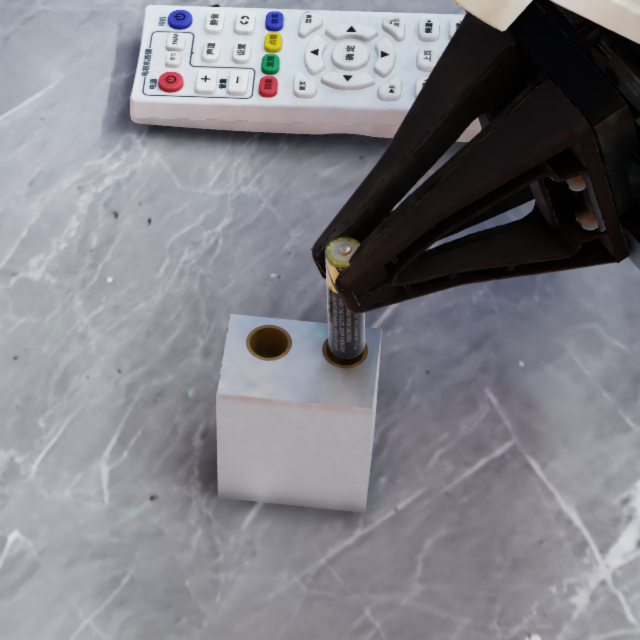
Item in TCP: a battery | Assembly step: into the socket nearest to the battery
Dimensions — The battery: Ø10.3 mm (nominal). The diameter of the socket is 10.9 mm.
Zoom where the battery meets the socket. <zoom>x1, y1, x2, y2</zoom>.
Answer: <zoom>300, 290, 400, 390</zoom>
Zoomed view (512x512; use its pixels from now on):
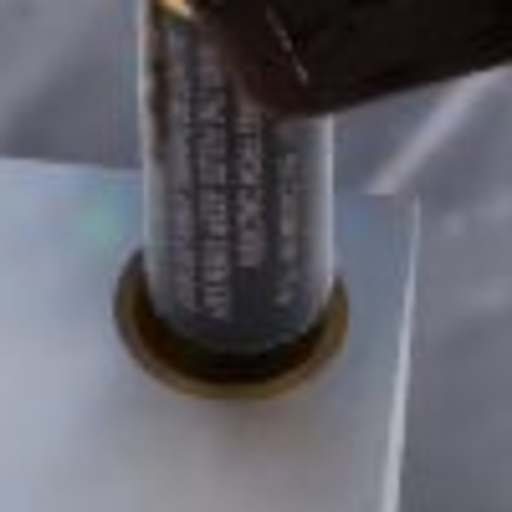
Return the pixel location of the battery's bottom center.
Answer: (240, 282)
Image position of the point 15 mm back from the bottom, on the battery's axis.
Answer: (236, 121)
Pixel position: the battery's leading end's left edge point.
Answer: (147, 280)
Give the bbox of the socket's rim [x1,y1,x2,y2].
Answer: [132, 231, 329, 386]
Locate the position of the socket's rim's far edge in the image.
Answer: (235, 231)
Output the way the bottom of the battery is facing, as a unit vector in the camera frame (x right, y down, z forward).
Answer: [0.03, 0.59, 0.81]
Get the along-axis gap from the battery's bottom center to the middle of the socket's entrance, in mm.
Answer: 2.4 mm
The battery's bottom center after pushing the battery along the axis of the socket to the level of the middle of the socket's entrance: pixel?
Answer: (239, 309)
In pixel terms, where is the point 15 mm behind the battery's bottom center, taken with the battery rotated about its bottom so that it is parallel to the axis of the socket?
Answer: (250, 111)
